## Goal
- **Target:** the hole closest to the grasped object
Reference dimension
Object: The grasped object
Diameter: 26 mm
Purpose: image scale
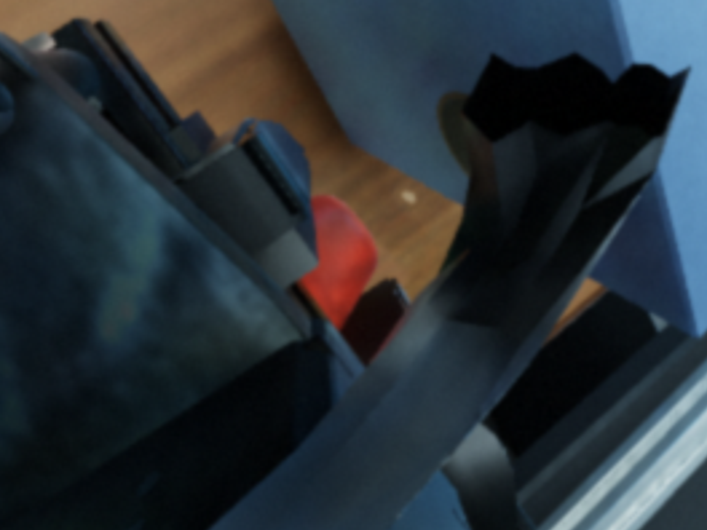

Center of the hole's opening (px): (492, 160)
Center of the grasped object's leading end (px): (358, 222)
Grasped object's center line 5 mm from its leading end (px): (337, 238)
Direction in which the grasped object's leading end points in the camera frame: [0.77, -0.59, 0.24]
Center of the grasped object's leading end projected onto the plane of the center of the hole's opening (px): (460, 141)
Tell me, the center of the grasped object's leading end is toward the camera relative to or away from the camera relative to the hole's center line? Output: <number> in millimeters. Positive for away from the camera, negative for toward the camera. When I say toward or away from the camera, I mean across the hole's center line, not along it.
6
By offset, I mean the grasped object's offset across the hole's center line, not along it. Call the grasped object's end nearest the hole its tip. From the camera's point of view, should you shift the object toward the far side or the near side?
The near side
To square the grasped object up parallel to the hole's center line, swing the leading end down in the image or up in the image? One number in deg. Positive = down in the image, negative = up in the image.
0.9
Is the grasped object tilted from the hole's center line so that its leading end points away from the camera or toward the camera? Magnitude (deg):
0.6° away
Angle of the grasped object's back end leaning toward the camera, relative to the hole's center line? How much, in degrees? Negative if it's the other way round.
0.6
